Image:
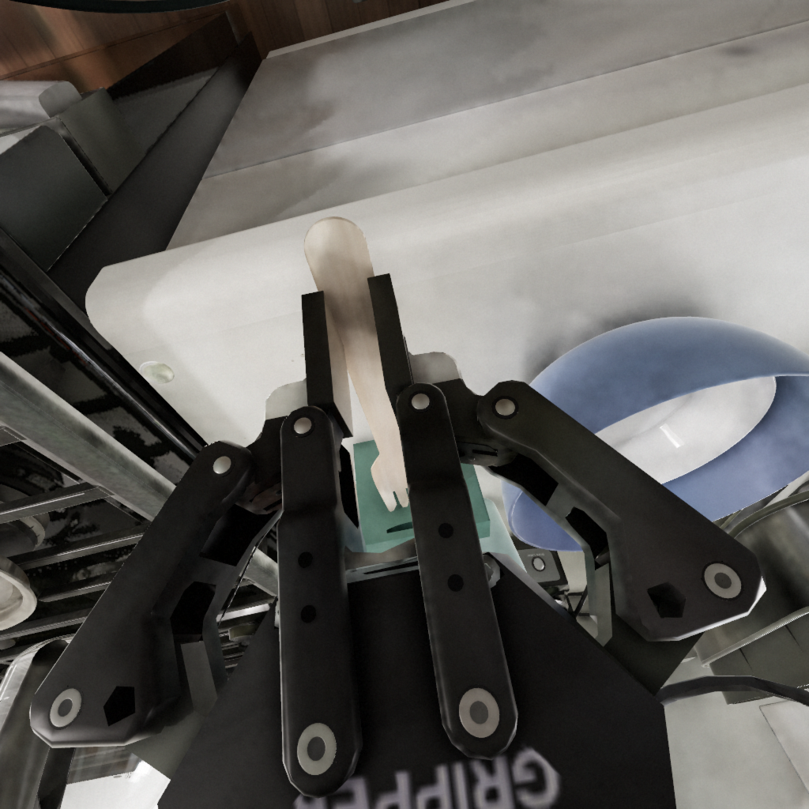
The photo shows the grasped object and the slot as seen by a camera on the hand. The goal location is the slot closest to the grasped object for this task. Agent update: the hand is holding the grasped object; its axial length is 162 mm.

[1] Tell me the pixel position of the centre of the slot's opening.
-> (411, 525)

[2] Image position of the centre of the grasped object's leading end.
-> (411, 505)

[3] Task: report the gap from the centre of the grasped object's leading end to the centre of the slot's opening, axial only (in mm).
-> 2 mm

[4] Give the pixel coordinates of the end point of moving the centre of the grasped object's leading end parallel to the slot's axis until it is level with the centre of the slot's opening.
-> (412, 507)

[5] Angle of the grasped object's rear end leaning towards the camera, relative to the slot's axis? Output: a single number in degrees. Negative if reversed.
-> 0

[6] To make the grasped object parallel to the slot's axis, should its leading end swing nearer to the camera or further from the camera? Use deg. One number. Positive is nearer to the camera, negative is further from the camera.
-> 0

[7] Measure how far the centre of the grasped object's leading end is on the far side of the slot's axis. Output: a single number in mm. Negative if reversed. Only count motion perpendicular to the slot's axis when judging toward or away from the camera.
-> 10

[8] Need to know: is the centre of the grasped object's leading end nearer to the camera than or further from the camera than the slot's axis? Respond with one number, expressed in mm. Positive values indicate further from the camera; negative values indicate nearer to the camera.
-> 10
